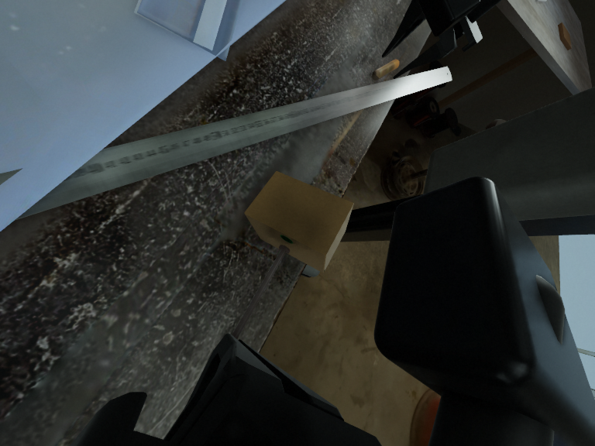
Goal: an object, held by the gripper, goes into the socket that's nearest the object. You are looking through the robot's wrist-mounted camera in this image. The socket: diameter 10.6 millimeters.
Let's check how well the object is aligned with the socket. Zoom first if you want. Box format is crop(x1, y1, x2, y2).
crop(220, 190, 320, 290)
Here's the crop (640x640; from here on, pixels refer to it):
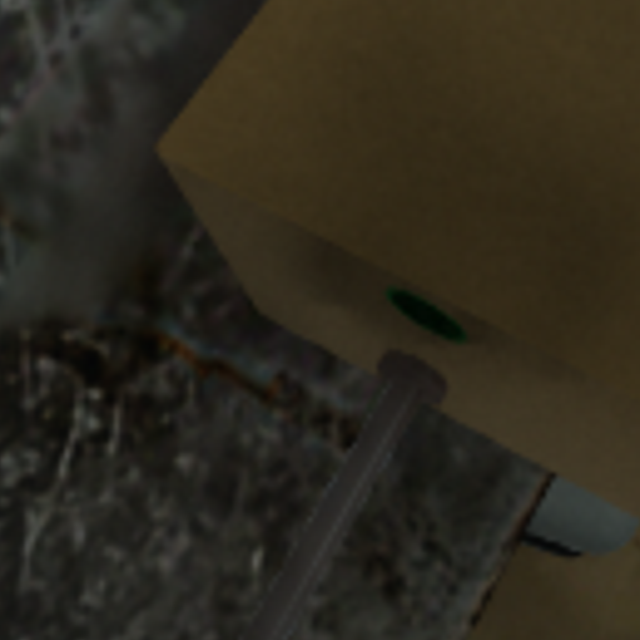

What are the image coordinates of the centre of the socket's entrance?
(426, 315)

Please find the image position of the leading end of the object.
(419, 366)

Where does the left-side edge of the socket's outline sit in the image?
(390, 293)

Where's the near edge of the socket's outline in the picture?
(432, 305)

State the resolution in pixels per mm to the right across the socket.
8.0

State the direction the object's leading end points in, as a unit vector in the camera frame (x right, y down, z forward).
[0.43, -0.76, 0.49]

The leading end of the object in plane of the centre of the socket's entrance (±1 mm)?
no

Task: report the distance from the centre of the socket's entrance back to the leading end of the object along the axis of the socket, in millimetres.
5.2

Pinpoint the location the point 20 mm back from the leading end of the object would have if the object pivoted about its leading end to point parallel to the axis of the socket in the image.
(333, 502)

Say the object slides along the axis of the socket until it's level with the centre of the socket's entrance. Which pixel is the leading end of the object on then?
(440, 332)

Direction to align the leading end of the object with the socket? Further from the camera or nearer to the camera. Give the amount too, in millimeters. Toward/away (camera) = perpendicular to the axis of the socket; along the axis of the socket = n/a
Hard to tell from this view: probably between 10.0 mm nearer and 1.0 mm further. I'd look again from closer, or from another side.

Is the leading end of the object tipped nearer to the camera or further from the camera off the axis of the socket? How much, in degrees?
9° further

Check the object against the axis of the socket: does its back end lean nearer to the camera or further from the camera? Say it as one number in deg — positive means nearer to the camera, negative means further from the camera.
9
